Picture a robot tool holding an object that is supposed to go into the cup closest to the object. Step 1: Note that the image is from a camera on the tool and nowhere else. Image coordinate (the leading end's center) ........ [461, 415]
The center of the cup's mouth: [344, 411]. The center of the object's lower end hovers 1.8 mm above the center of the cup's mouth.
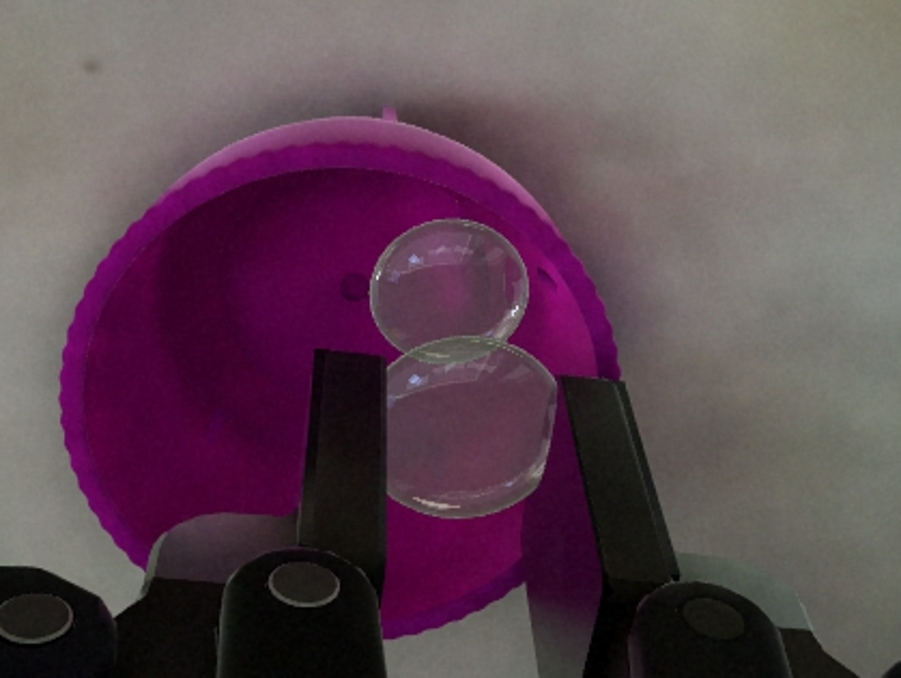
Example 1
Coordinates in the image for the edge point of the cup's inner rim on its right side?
[600, 409]
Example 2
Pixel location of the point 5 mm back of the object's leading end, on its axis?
[464, 441]
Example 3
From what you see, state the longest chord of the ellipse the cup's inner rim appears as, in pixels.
518
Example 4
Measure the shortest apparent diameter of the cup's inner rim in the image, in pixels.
458
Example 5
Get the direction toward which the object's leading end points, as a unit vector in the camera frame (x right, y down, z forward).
[-0.09, -0.38, 0.92]
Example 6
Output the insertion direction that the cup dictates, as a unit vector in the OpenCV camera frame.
[-0.07, -0.33, 0.94]
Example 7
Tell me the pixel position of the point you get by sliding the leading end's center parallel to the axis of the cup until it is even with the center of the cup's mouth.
[461, 407]
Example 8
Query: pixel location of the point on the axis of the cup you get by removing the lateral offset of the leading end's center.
[343, 419]
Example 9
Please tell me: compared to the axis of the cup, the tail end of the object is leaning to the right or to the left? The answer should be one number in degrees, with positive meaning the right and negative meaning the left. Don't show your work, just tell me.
+1
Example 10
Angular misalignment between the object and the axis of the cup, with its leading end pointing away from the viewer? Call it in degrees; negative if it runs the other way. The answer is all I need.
-3
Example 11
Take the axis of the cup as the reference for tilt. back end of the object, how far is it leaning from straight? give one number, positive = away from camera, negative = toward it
+3°
